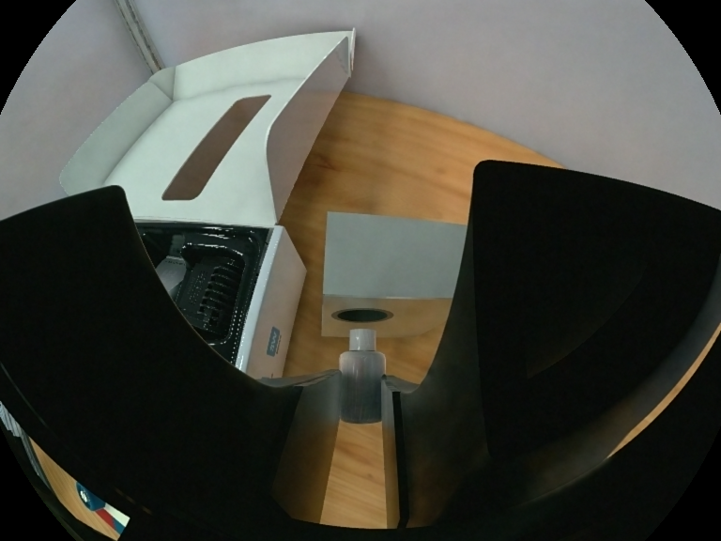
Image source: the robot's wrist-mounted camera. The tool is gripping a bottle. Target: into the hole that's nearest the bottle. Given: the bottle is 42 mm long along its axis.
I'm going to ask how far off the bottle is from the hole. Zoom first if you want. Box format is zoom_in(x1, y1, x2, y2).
zoom_in(280, 290, 440, 450)
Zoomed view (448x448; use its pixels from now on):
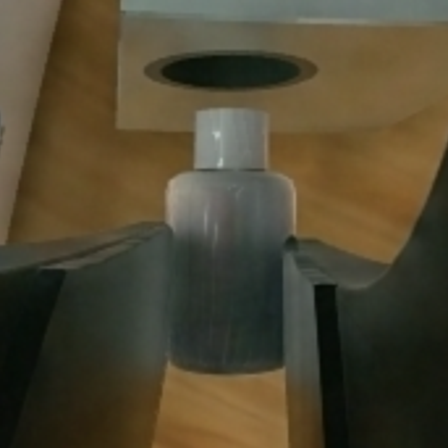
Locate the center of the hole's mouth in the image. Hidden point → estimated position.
(231, 73)
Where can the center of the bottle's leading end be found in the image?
(231, 112)
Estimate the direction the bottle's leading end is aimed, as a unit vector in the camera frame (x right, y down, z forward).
[0.01, -0.94, 0.34]
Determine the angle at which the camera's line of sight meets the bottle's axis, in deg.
83°
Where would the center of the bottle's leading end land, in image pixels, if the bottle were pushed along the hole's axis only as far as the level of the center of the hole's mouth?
(231, 78)
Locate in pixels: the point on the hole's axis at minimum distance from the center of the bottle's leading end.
(231, 108)
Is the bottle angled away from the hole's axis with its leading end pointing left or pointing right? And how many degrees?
Right, 1°
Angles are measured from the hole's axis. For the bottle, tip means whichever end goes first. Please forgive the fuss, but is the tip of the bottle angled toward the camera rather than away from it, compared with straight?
Yes
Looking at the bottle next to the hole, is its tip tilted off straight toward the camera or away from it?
Its tip is tilted off toward the camera.
